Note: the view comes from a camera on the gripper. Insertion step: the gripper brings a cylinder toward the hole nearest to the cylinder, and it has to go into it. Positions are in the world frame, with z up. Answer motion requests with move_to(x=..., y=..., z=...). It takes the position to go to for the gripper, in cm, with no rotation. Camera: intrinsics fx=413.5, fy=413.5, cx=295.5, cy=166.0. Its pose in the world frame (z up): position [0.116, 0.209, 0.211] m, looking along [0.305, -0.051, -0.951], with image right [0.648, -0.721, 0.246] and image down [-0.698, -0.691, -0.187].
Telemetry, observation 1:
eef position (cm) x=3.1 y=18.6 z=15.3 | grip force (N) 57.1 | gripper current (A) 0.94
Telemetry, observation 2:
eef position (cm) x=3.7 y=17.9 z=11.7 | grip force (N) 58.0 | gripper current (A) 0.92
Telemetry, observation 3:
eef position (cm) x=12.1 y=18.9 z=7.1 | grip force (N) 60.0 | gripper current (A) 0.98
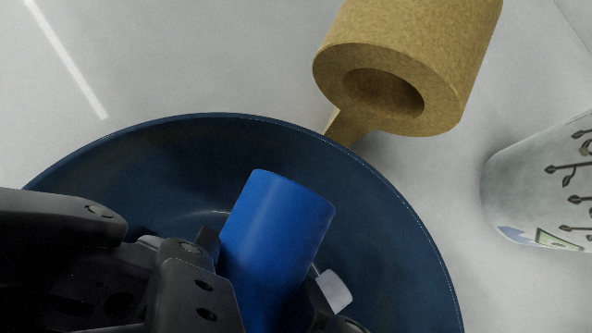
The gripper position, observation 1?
x=3.1 y=18.6 z=15.3
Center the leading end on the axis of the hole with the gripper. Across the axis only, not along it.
move_to(x=12.5, y=17.5, z=6.8)
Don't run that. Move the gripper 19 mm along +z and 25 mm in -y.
move_to(x=12.1, y=16.4, z=9.0)
